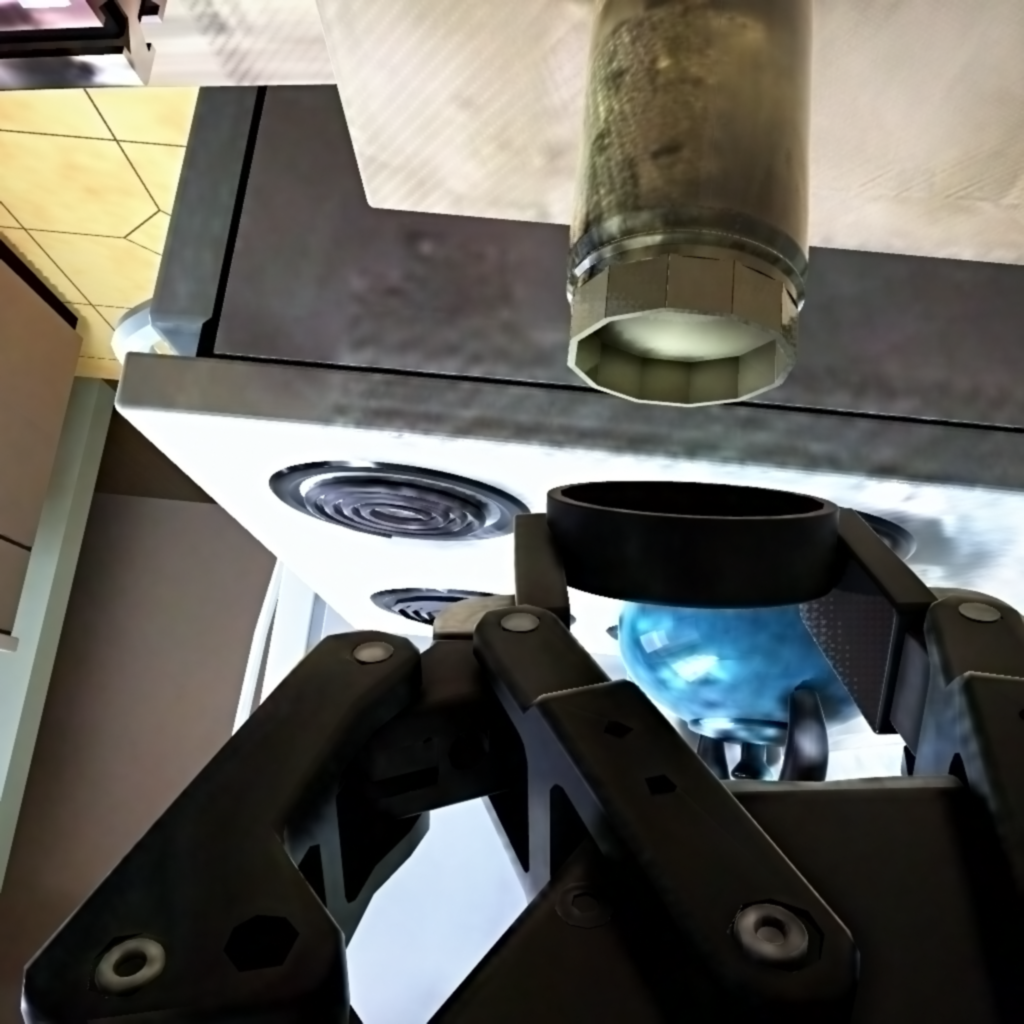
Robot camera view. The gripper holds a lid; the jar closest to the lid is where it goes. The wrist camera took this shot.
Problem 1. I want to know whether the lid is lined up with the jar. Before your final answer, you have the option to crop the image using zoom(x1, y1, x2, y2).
zoom(460, 180, 960, 680)
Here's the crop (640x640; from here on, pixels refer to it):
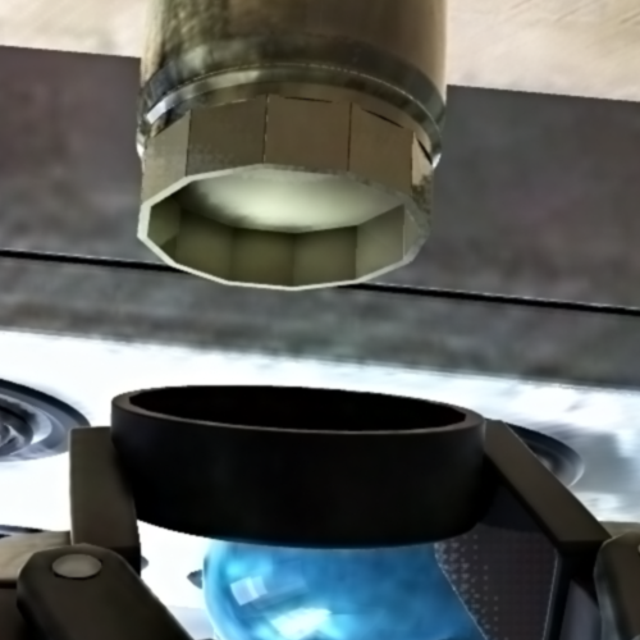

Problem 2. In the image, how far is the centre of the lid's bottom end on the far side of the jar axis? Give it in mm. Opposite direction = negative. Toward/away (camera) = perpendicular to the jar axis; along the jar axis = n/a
-8.0

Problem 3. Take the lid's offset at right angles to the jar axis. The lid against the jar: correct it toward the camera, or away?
away

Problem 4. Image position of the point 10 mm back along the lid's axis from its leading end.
(289, 481)

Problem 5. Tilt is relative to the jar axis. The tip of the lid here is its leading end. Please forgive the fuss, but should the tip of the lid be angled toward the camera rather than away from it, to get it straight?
No

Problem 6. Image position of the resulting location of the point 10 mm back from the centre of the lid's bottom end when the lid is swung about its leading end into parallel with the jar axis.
(289, 480)

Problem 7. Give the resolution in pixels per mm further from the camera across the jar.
3.0

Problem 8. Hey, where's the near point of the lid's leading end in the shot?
(294, 432)

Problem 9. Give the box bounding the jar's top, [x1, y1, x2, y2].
[136, 164, 428, 289]

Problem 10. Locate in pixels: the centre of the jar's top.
(279, 234)

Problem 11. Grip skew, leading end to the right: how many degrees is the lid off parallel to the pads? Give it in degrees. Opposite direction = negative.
2.5

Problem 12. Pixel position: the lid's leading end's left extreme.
(112, 396)

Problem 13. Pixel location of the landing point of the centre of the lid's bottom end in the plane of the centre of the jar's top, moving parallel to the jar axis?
(304, 209)

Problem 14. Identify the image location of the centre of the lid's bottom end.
(293, 405)
